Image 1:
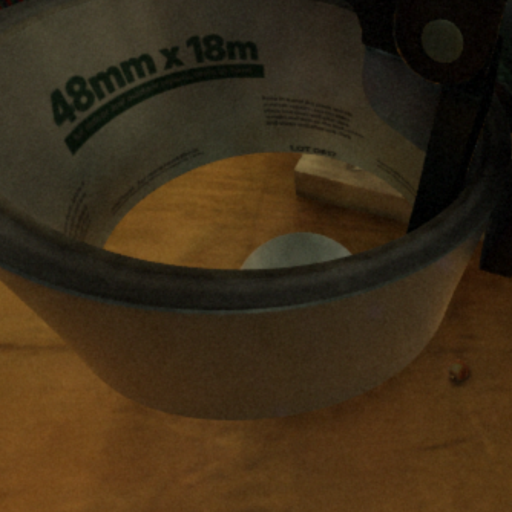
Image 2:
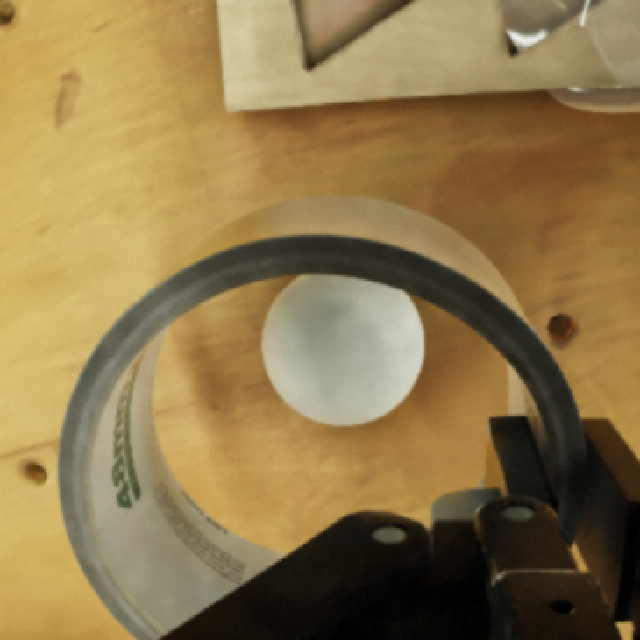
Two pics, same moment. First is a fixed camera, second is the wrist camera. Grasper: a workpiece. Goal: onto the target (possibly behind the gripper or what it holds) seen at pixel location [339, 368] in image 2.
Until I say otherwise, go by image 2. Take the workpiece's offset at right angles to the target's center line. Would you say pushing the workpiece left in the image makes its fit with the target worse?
Yes

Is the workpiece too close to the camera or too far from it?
Too far

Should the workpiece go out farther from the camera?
No
